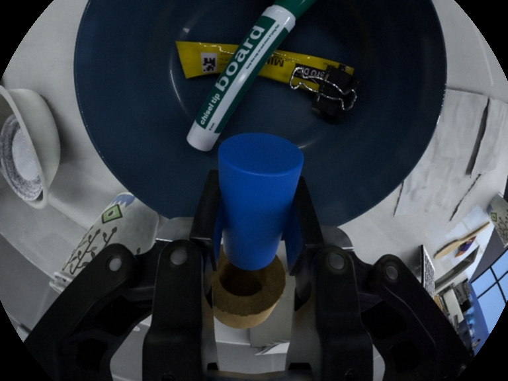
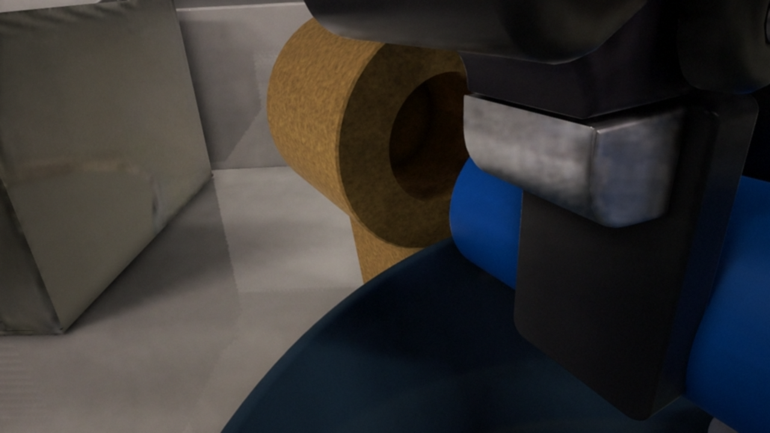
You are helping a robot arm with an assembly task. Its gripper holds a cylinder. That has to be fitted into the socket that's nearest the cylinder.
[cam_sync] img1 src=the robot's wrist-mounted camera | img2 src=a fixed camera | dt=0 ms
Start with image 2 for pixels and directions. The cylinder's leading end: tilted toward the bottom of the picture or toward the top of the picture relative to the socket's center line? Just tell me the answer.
down
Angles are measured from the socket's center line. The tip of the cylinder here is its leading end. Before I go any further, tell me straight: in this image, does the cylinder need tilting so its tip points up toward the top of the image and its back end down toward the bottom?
Yes
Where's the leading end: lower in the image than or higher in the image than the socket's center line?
lower
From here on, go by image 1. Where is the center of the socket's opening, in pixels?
(242, 274)
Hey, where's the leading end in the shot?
(250, 247)
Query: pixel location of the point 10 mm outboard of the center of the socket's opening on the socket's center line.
(243, 267)
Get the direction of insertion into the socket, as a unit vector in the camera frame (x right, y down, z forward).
[-0.08, 0.78, 0.63]
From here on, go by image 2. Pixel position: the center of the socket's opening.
(446, 140)
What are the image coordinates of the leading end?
(508, 197)
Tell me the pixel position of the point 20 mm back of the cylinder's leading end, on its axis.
(591, 233)
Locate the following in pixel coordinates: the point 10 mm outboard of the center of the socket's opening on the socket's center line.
(473, 150)
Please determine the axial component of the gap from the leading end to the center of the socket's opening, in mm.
25
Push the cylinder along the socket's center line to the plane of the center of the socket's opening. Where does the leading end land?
(436, 163)
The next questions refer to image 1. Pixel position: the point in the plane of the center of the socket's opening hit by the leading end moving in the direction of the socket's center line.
(247, 267)
